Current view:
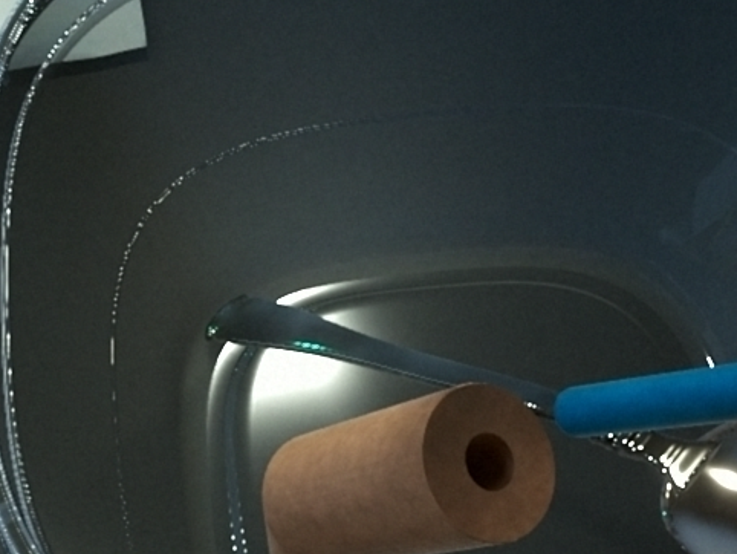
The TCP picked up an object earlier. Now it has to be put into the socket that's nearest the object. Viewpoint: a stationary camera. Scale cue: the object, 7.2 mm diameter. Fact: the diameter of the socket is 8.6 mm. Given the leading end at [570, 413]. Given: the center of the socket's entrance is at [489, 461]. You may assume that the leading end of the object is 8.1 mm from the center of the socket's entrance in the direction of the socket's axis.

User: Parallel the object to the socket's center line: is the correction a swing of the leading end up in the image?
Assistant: no
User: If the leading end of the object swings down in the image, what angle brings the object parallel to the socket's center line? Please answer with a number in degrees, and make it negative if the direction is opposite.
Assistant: 5
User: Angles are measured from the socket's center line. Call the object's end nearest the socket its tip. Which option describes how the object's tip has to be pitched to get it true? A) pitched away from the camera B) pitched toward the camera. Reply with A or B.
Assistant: A
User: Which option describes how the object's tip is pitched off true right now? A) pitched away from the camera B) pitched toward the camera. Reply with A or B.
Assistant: B
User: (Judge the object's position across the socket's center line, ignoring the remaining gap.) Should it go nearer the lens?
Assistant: Yes
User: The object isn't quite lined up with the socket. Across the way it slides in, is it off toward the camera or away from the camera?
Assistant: away
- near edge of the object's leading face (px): [551, 417]
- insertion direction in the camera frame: [-0.36, 0.22, 0.90]
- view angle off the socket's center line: 39°
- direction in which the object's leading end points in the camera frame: [-0.41, 0.13, 0.90]
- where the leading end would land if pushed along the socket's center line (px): [532, 423]
